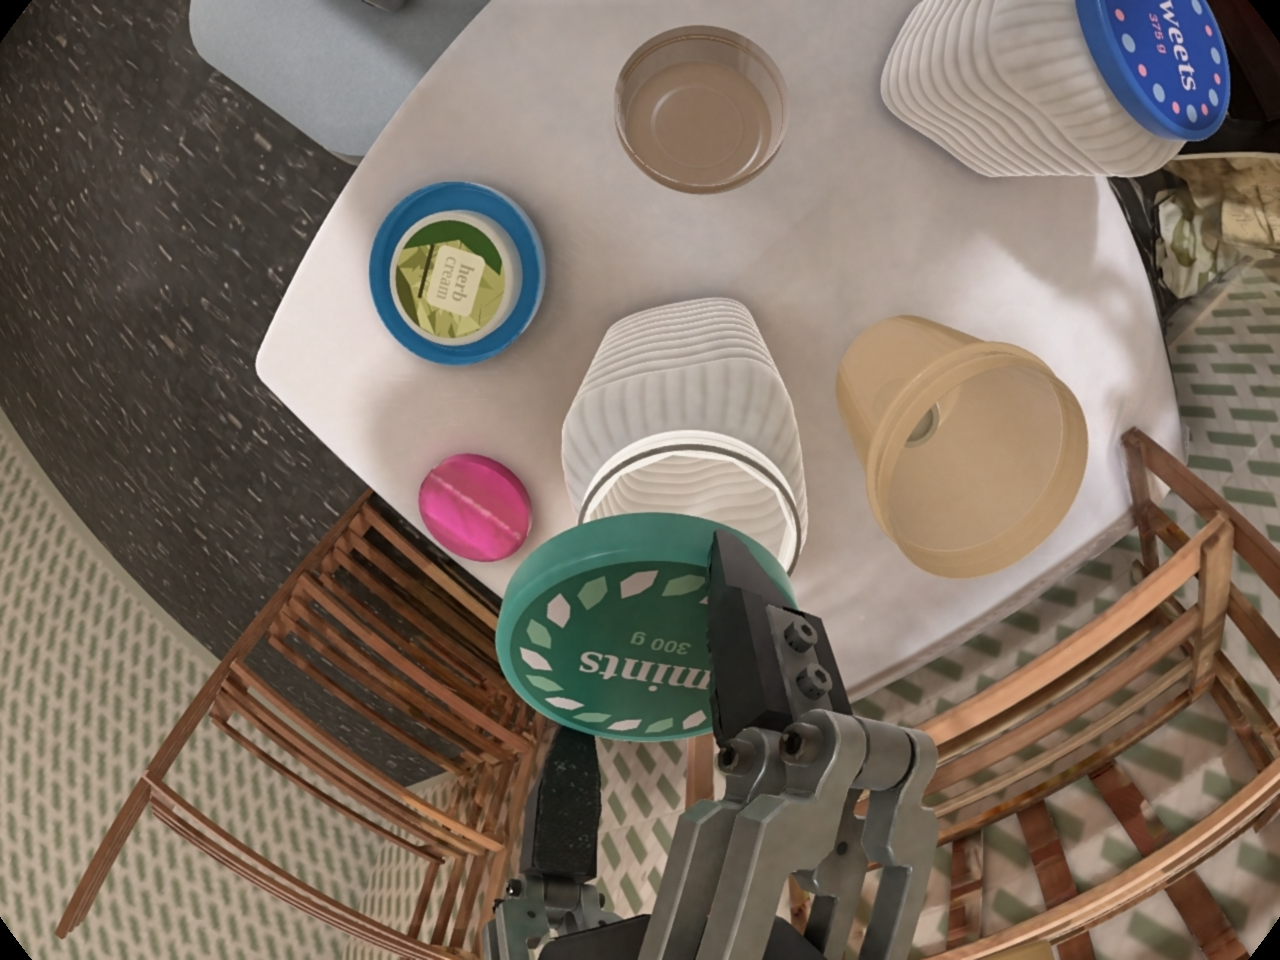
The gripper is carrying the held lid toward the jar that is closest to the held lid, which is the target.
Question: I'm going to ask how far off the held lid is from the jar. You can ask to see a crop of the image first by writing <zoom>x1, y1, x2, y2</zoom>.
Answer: <zoom>370, 280, 890, 800</zoom>
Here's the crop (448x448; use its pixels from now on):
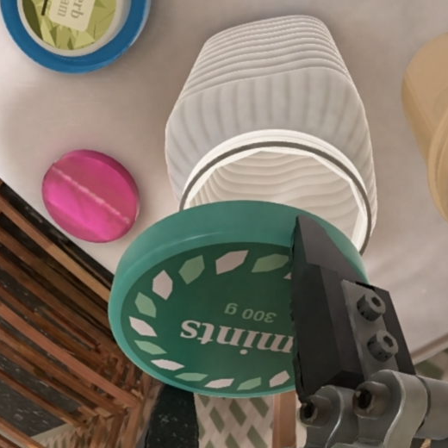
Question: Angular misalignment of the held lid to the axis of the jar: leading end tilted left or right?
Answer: Left
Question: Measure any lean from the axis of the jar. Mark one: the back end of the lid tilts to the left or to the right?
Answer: right
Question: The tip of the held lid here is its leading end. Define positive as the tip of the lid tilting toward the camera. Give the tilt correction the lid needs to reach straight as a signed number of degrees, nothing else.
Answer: -3
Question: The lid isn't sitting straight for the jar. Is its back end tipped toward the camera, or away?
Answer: Away
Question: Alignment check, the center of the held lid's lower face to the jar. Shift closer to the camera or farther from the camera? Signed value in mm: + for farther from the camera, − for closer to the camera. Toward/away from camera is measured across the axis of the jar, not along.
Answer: 5.0
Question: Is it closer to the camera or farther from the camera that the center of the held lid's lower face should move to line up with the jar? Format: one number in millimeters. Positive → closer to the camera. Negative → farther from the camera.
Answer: -5.0
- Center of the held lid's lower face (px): (240, 304)
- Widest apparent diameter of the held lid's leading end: 254 px
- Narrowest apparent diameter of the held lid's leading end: 172 px
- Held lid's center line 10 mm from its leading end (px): (241, 326)
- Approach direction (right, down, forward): [0.08, -0.49, 0.87]
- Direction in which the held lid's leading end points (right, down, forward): [0.00, -0.53, 0.85]
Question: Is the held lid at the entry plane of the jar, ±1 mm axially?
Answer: No
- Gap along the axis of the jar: 50.1 mm
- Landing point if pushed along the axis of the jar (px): (248, 220)
